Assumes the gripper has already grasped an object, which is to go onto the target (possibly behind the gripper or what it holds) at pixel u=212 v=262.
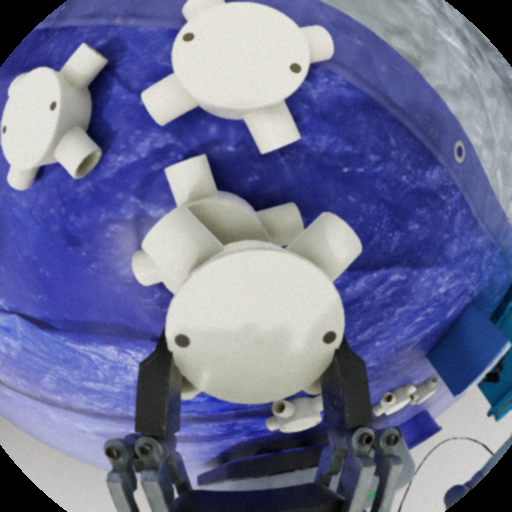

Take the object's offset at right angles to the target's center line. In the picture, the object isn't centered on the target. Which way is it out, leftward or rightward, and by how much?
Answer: Rightward, 18.9 mm
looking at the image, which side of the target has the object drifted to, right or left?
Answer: right
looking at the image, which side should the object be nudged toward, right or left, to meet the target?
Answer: left
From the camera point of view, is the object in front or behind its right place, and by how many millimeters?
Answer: Behind, 14.7 mm
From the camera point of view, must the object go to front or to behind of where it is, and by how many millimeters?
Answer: To front, 14.7 mm
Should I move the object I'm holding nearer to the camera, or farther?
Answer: I should move it nearer.
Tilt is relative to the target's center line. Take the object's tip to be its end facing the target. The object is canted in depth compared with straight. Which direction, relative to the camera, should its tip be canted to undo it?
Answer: Toward the camera
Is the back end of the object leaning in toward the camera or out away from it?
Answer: toward
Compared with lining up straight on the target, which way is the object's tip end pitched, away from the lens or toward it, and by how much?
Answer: Away from the lens, 17.7°
